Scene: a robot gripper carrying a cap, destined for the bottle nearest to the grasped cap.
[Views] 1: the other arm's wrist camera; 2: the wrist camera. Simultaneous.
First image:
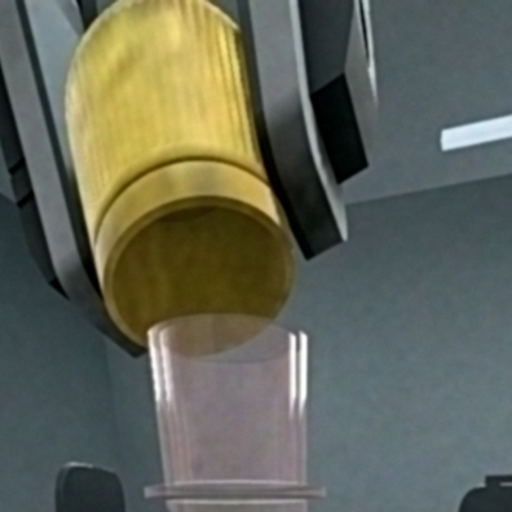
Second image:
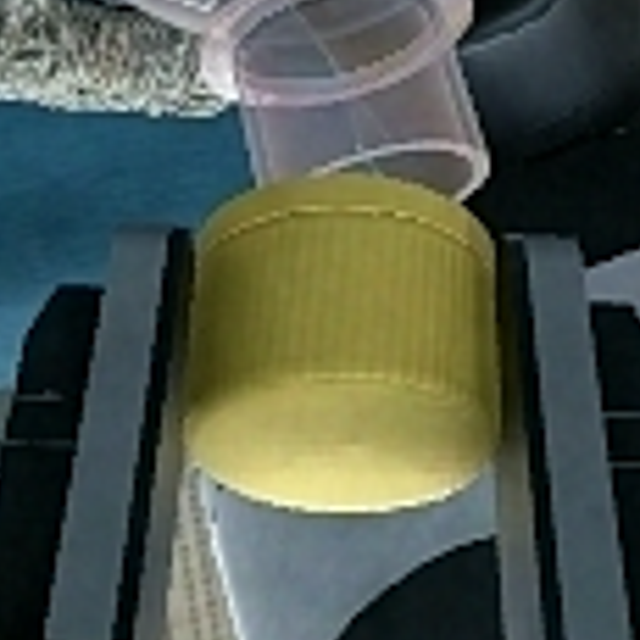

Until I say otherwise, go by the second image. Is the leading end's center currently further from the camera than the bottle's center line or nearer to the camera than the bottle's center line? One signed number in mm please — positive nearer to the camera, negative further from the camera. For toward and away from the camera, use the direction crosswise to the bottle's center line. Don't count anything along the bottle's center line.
3

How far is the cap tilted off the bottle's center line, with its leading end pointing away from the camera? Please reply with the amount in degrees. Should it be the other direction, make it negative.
14

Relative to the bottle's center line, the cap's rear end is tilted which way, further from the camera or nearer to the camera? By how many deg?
nearer, 14 degrees

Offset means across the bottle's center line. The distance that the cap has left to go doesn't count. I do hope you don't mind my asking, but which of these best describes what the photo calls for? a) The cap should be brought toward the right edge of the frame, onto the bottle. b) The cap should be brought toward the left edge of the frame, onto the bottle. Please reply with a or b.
a

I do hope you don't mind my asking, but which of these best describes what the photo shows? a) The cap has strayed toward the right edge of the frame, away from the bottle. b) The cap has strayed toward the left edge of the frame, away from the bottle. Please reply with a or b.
b

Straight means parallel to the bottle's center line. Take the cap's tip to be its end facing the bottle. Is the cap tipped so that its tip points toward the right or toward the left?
Its tip points toward the right.

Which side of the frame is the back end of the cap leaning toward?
Left
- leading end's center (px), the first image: [201, 291]
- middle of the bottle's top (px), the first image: [228, 340]
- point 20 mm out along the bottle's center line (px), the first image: [217, 139]
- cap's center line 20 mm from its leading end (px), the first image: [168, 122]
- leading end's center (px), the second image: [345, 258]
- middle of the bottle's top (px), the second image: [378, 195]
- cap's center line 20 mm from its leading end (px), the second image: [339, 450]
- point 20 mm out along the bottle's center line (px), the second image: [429, 381]
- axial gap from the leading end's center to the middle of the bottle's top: 7 mm
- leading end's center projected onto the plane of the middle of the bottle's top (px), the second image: [330, 198]
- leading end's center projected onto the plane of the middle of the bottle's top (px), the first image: [205, 348]

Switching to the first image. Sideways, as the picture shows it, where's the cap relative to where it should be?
Too far left
